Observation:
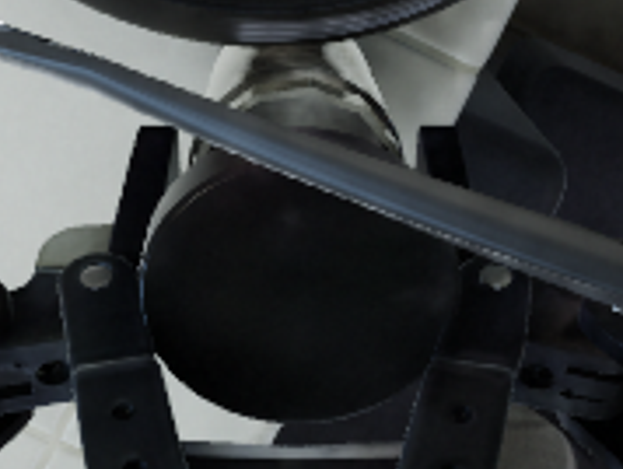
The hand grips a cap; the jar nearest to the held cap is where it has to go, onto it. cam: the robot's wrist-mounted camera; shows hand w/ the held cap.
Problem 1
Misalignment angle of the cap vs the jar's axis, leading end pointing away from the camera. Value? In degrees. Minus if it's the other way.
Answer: -8
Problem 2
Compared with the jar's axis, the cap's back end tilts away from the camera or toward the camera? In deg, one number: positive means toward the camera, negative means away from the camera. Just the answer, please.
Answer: -8
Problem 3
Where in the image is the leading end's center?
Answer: [298, 264]
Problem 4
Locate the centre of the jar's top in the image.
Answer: [297, 192]
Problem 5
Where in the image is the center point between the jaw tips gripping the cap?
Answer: [298, 163]
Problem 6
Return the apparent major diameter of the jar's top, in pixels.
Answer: 218 px
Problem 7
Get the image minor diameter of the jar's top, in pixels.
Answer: 201 px
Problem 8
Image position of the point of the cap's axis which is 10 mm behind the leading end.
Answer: [299, 300]
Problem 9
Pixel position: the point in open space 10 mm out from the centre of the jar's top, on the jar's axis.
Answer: [298, 211]
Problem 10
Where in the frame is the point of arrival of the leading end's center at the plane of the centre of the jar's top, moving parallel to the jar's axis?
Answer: [295, 193]
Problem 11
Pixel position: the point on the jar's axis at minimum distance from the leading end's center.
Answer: [300, 263]
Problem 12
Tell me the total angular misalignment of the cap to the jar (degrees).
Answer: 8°
